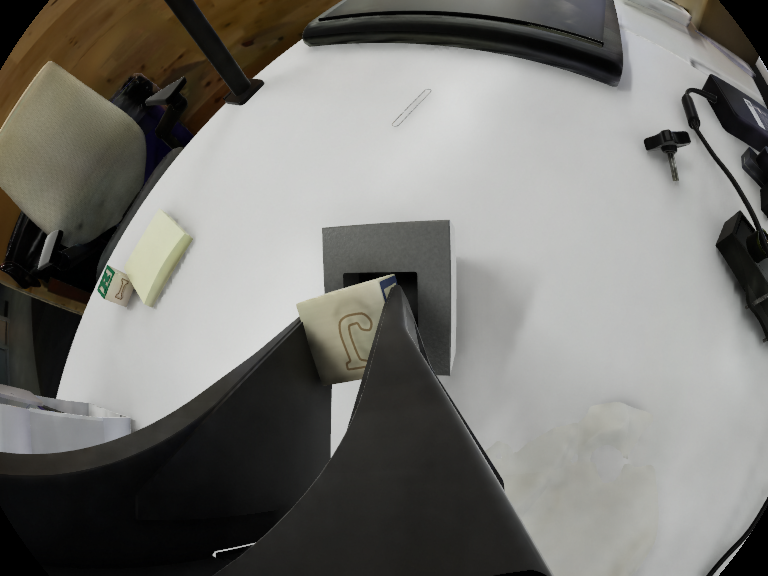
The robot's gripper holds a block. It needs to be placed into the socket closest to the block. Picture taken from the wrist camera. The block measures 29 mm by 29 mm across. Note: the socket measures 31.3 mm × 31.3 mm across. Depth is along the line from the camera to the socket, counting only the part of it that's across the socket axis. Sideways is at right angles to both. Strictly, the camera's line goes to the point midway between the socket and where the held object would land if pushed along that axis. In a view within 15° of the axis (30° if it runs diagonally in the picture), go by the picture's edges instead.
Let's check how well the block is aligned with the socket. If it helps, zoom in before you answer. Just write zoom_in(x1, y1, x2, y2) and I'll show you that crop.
zoom_in(310, 230, 480, 400)
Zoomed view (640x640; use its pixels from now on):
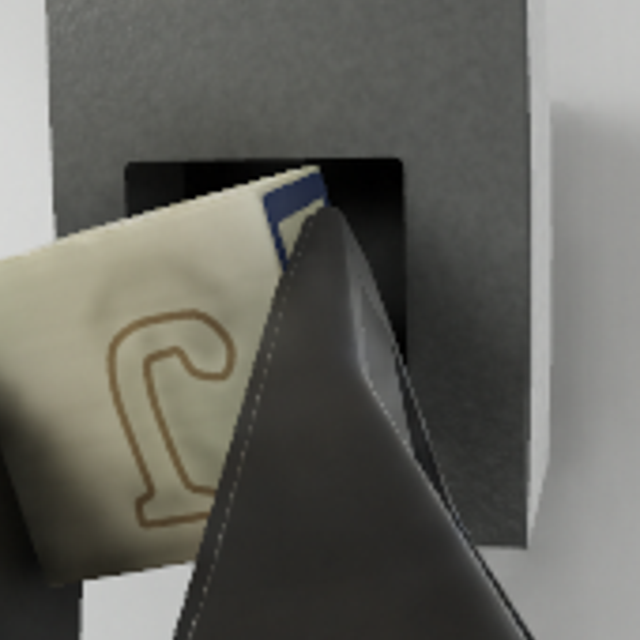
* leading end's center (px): (228, 331)
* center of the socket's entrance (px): (263, 304)
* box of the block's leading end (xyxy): [67, 162, 395, 484]
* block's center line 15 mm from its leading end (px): (189, 364)
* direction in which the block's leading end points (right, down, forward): [0.20, -0.11, 0.97]
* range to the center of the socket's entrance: 12.3 cm
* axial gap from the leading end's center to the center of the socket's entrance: 2.9 mm
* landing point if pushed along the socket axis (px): (237, 326)
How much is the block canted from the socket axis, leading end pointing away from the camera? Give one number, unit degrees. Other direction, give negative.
4
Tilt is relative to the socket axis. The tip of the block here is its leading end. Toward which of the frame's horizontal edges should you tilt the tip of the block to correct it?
Toward the bottom edge
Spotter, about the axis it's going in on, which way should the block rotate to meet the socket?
Clockwise
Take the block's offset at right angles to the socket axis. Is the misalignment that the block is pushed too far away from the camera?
Yes
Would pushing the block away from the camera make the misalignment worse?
Yes
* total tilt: 5°
